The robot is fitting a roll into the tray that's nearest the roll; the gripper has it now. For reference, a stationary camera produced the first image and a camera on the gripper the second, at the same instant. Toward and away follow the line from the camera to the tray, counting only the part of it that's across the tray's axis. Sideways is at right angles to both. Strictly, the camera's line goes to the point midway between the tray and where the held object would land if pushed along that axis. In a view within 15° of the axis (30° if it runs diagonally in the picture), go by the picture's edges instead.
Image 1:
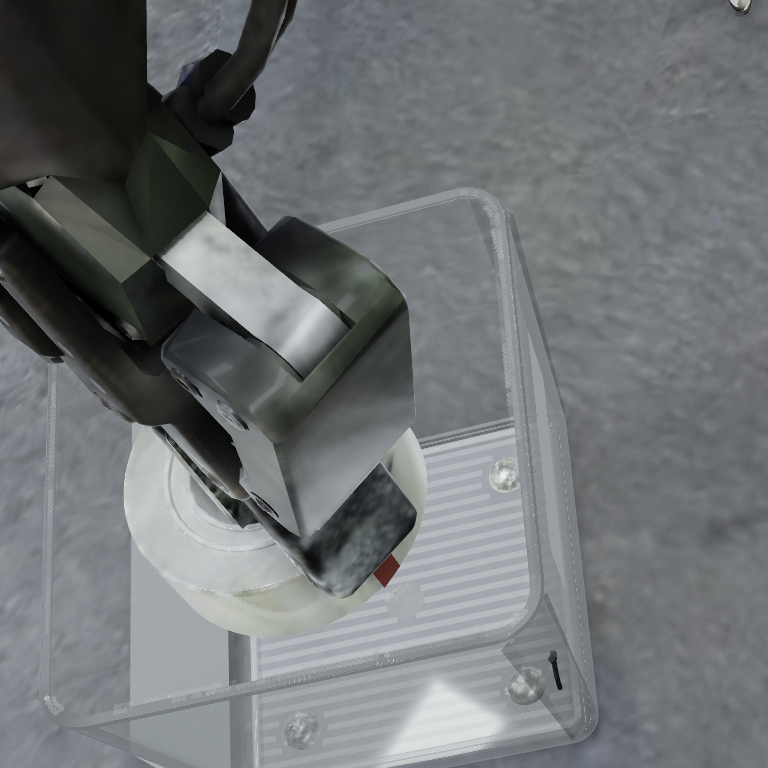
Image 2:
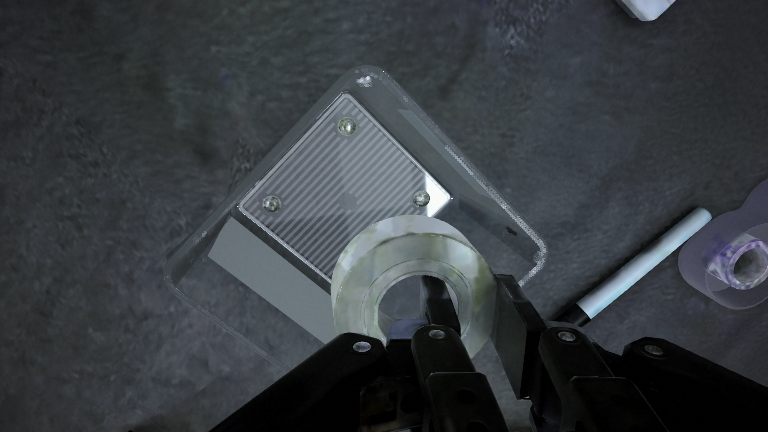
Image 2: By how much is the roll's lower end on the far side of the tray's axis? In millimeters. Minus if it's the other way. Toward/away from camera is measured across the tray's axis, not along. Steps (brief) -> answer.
Image 2: leading end at (407, 286), tray at (366, 265)
Image 1: leading end at (295, 510), tray at (274, 448)
Let g be the gap along the axis, d the offset away from image 2's camera, and s the offset to the right in image 2
s ≈ 11.2 mm
In image 2 it looks 11.0 mm out along the axis: 0.44 g + 0.9 d - 0.07 s = 11.0
In image 1 it looks -11.4 mm out along the axis: 0.6 g - 0.42 d - 0.68 s = -11.4
Solving: g = 2.1 mm, d = 12.1 mm
=> 12.1
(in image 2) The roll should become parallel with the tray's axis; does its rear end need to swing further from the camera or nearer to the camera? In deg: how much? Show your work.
If it were straight, the roll would be seen about 30° from end-on
It's seen about 28° from end-on
Its rear end leans 30 - 28 = 2° nearer to the camera, so its leading end points further from the camera
=> further, 2°
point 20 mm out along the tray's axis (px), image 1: (233, 399)
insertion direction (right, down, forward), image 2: [-0.16, -0.33, 0.93]
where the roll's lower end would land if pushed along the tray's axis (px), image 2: (406, 283)
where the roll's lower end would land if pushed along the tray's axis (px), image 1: (299, 514)
